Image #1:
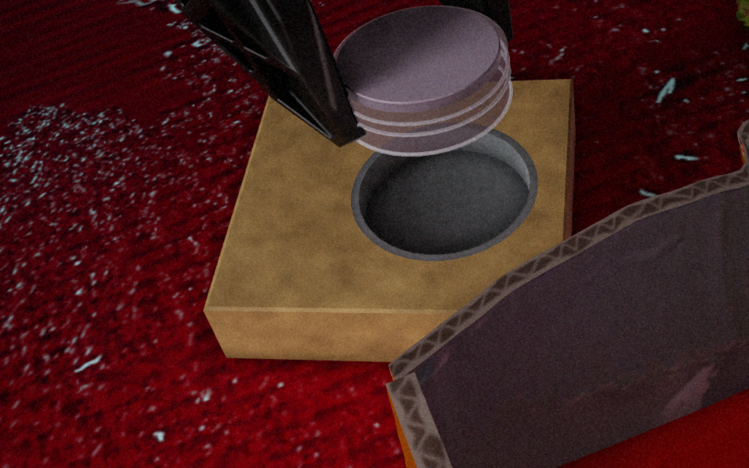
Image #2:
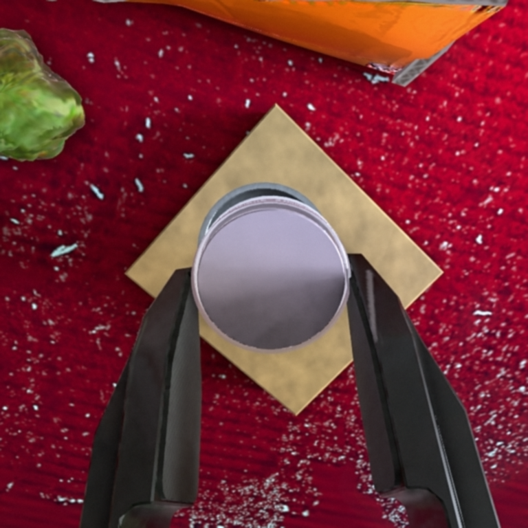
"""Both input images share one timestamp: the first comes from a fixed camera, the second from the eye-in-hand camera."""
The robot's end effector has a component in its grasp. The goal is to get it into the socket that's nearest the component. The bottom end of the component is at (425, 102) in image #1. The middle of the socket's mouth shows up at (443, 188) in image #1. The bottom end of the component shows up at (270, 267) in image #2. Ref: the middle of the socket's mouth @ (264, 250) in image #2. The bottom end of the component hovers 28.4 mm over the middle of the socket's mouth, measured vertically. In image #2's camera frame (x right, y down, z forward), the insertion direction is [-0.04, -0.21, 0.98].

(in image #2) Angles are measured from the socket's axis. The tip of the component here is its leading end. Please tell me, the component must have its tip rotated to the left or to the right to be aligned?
To the left.

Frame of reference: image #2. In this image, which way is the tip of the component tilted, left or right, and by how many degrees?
Right, 3 degrees

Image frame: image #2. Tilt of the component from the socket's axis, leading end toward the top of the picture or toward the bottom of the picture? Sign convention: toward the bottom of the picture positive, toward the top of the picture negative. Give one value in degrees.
-4

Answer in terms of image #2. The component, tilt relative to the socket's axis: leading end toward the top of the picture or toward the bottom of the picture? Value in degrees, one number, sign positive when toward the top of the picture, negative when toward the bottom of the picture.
4
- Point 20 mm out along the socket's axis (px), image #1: (431, 127)
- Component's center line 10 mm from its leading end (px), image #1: (419, 65)
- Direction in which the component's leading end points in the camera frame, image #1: [0.17, 0.71, 0.68]
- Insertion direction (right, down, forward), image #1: [0.17, 0.65, 0.74]
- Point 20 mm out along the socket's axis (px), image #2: (267, 262)
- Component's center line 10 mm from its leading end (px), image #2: (270, 278)
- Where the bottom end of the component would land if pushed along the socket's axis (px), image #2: (265, 248)
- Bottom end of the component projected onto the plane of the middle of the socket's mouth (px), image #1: (442, 190)

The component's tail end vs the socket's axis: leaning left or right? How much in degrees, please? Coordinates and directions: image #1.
1 degree right
